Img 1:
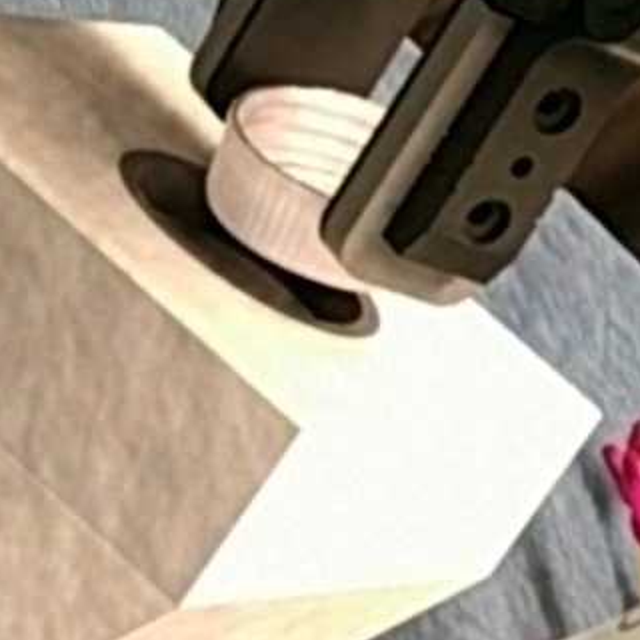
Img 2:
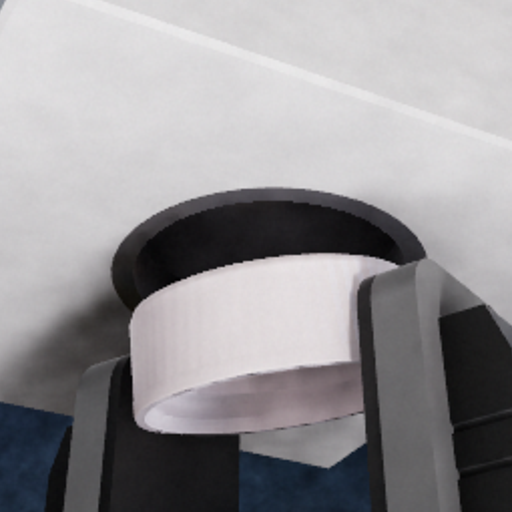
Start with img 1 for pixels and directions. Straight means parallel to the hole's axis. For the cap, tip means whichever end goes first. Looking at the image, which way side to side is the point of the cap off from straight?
Right
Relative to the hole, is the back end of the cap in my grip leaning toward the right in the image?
No
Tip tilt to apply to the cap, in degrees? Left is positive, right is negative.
+13°
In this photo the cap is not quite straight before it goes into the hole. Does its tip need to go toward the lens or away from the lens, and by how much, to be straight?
Toward the lens, 9°
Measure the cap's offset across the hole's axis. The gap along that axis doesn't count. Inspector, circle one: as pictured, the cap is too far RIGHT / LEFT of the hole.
Right
